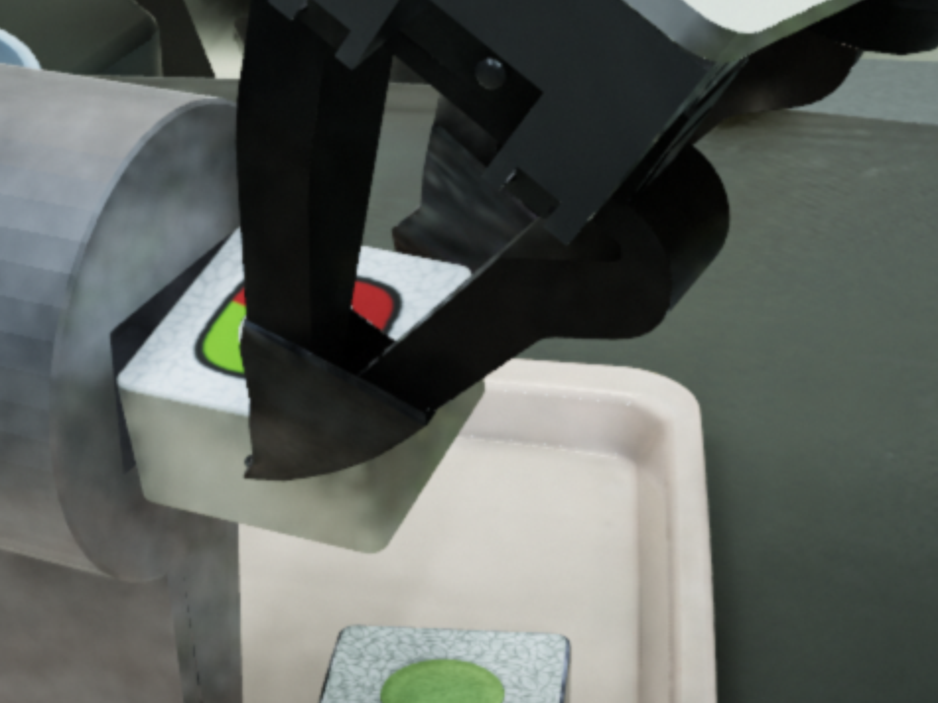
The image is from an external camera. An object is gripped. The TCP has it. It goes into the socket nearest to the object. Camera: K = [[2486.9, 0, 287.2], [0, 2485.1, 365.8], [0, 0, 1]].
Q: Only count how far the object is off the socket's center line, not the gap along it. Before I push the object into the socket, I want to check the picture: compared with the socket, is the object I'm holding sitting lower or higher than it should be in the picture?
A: lower
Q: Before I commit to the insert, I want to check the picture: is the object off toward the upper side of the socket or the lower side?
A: It's off toward the lower side in the picture.
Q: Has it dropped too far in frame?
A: Yes
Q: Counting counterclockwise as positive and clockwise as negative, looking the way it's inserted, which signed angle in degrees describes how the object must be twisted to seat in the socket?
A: -12.0°
